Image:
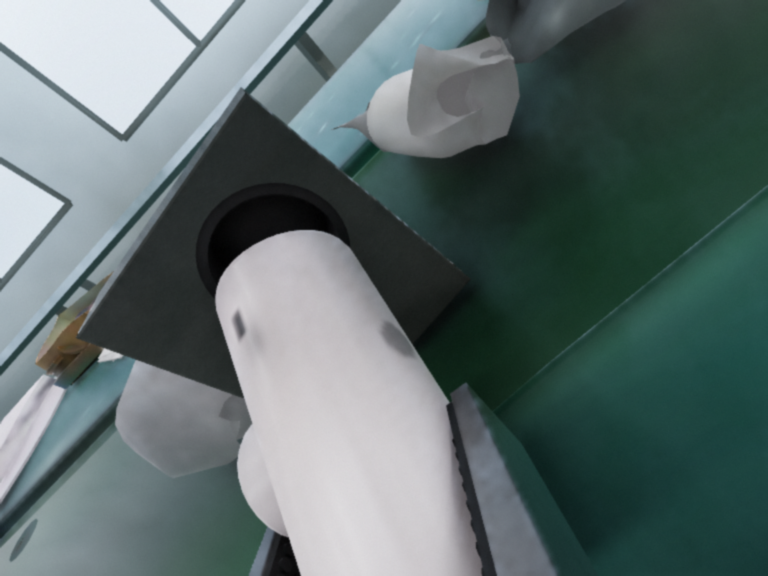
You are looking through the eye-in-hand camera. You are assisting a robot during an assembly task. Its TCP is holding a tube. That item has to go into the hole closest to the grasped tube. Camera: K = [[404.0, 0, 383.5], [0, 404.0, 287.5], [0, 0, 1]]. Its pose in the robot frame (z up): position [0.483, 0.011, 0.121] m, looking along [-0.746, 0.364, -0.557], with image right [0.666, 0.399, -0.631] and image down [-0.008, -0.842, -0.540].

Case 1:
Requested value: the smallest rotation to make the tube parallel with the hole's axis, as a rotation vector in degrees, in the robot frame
[-12, -18, 6]
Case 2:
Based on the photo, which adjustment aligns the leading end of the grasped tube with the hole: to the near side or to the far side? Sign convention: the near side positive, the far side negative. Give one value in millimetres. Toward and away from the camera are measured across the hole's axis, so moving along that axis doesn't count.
0
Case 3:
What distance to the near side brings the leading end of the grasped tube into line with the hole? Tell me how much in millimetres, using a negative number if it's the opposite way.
0
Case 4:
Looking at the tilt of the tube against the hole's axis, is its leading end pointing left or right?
Left
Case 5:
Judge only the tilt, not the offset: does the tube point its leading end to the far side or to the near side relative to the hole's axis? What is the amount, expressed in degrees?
21 degrees to the near side
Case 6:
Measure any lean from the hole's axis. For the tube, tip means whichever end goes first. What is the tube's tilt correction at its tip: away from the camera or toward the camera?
The tip needs 21° away from the camera.
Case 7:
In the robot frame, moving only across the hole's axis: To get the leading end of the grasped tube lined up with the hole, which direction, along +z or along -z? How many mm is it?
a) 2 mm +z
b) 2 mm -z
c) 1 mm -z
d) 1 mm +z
d
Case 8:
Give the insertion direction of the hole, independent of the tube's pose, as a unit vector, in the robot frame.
[-0.83, 0.56, 0.00]
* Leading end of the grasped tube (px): (287, 281)
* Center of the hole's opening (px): (278, 257)
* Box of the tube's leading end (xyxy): [215, 227, 349, 327]
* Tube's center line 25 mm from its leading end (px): (316, 342)
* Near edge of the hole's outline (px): (259, 195)
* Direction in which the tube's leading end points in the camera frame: [-0.46, -0.70, 0.55]
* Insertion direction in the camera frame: [-0.33, -0.46, 0.82]
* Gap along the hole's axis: 19 mm
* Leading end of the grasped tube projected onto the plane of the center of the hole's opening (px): (280, 258)
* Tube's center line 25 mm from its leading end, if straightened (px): (300, 323)
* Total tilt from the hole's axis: 22 degrees
